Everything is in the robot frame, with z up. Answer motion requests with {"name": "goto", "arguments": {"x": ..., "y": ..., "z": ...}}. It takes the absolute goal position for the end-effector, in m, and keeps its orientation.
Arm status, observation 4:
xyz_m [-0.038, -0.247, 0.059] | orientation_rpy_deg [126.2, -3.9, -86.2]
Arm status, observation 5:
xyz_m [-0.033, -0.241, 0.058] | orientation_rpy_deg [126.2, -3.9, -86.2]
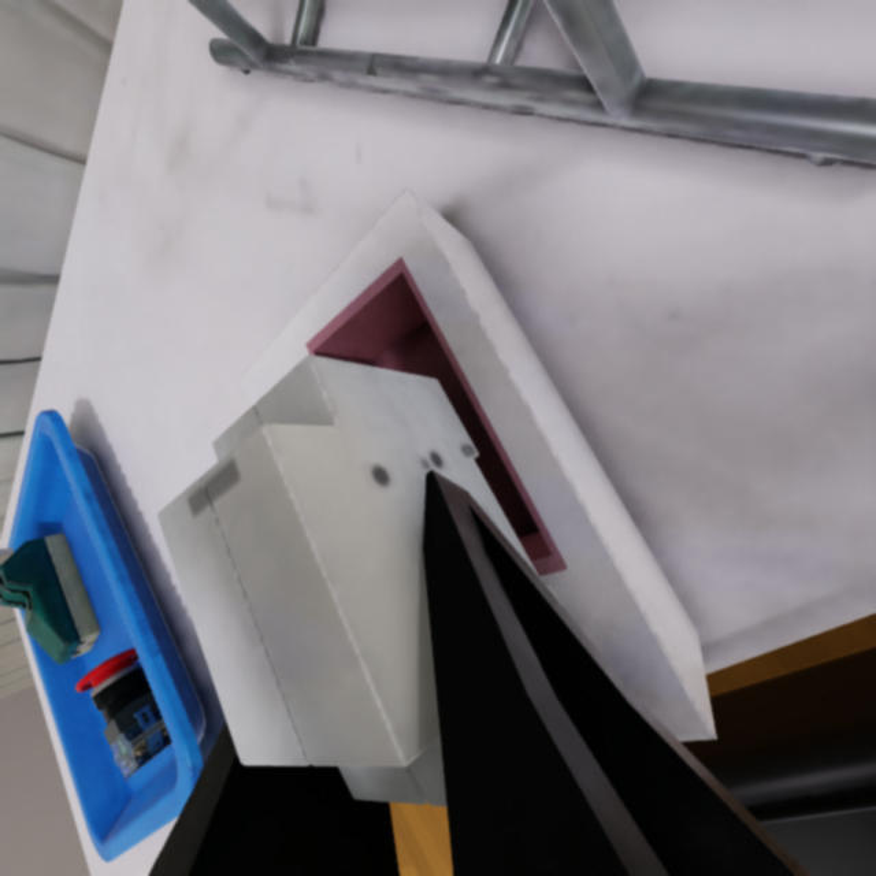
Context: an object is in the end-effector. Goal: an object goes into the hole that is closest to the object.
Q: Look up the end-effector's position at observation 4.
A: [-0.038, -0.247, 0.059]

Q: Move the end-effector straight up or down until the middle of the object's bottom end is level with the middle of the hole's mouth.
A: {"name": "goto", "arguments": {"x": -0.033, "y": -0.241, "z": 0.057}}
